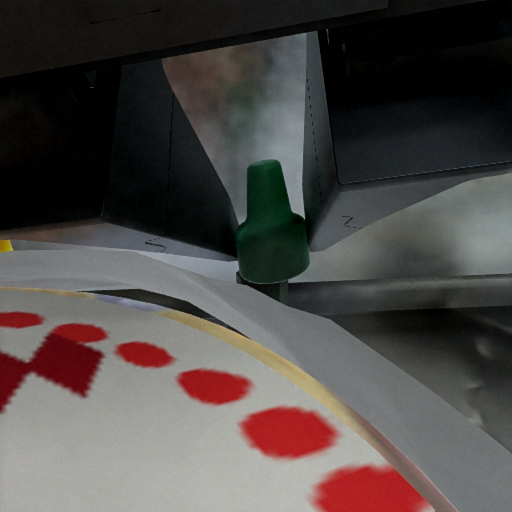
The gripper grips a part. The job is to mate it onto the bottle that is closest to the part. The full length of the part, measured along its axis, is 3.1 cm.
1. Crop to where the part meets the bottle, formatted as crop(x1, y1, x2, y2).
crop(160, 110, 380, 330)
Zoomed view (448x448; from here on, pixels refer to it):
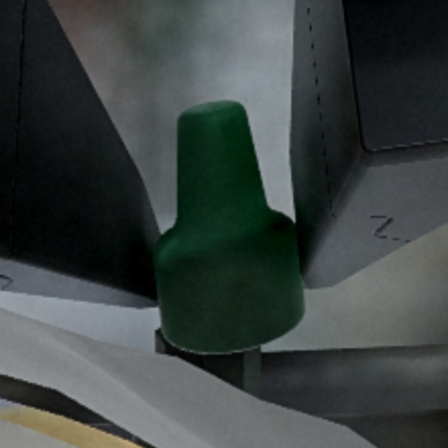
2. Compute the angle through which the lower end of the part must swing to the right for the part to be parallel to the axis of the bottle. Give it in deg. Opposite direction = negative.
-9
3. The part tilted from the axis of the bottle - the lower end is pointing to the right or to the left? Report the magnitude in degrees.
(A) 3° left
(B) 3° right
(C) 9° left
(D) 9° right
D
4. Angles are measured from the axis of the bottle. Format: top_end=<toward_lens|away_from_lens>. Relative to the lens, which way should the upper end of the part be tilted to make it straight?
top_end=away_from_lens
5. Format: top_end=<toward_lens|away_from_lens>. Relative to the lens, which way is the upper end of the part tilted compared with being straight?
top_end=toward_lens
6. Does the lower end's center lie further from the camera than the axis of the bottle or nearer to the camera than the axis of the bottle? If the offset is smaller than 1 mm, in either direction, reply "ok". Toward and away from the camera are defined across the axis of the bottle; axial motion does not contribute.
Nearer
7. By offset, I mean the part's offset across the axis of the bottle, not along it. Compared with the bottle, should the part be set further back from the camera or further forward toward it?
Further back
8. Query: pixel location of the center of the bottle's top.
(207, 332)
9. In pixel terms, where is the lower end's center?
(235, 324)
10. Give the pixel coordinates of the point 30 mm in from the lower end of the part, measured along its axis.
(200, 112)
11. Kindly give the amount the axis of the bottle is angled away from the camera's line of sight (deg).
67°
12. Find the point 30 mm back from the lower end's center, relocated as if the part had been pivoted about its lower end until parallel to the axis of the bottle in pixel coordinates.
(237, 108)
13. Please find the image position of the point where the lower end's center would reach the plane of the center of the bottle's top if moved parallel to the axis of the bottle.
(234, 357)
